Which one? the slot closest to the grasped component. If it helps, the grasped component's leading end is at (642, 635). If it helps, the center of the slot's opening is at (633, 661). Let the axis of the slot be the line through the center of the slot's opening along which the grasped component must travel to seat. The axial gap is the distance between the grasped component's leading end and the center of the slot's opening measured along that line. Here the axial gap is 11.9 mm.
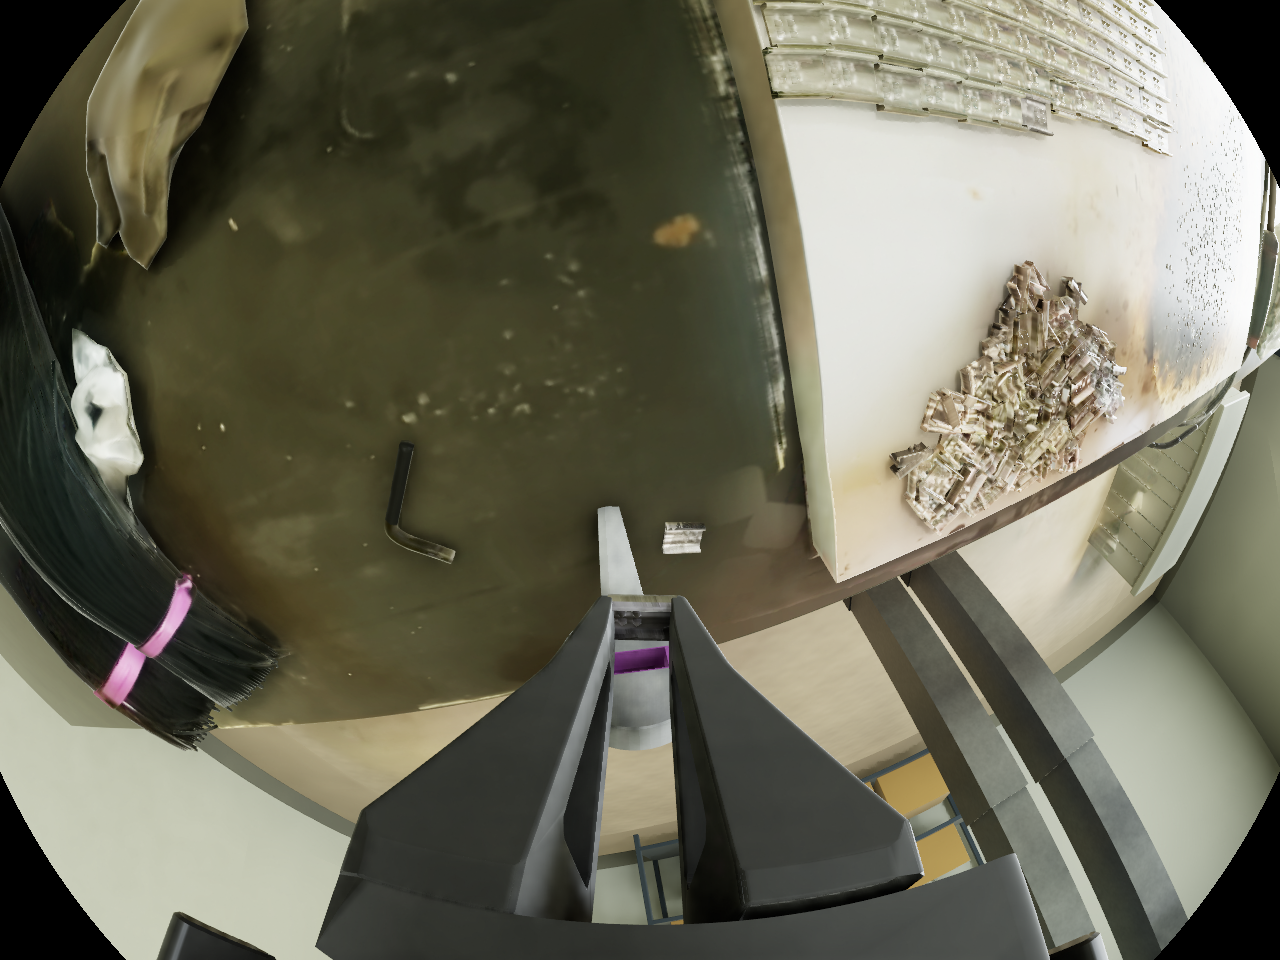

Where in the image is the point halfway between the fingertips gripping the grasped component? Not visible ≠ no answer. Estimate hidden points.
(642, 615)
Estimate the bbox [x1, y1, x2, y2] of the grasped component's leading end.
[609, 627, 674, 642]
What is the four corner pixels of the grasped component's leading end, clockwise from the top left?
(611, 627), (674, 628), (674, 642), (609, 641)
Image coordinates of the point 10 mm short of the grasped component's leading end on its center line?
(642, 610)
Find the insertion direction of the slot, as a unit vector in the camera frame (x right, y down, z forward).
[0.02, 0.84, 0.55]
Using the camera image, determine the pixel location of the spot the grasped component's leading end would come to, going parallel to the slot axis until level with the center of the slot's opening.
(643, 663)
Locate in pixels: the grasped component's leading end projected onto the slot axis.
(631, 632)
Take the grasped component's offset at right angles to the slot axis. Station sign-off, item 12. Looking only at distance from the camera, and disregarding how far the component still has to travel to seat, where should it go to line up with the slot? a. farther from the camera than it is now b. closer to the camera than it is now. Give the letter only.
a
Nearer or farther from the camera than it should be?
nearer
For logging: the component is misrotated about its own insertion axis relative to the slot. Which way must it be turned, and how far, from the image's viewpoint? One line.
counterclockwise 10.3 degrees
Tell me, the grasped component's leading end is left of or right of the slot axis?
Right
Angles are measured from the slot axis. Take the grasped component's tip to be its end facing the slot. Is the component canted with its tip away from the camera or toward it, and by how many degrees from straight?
Tip away from the camera, 4.6°
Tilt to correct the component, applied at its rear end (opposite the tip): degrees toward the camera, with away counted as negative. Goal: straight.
-4.6°
